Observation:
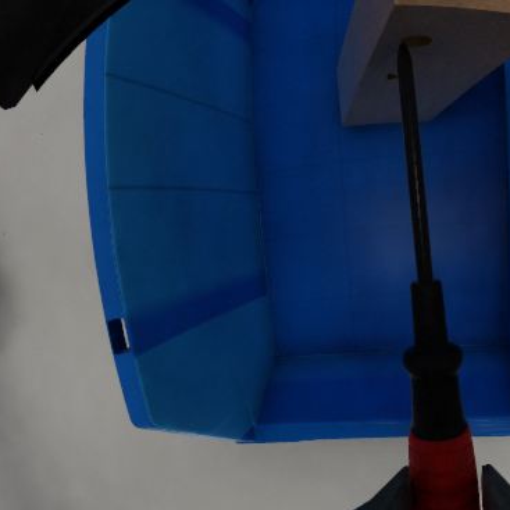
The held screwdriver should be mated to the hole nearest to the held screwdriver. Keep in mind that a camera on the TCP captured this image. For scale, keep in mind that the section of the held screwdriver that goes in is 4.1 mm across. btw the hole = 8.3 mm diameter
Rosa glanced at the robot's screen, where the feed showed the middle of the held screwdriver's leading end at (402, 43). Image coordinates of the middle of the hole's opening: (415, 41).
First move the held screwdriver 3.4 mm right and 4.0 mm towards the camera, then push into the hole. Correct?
Not yet. That move goes the wrong way. Shift the held screwdriver 3.4 mm right and 4.0 mm away from the camera. Then push it straight in.
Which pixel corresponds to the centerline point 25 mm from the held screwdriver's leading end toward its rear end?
(411, 131)
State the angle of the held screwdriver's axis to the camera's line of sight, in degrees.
68
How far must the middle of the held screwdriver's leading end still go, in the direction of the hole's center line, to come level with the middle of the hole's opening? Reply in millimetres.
2.1 mm
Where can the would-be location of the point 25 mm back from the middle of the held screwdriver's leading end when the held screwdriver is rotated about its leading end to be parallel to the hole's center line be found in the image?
(410, 131)
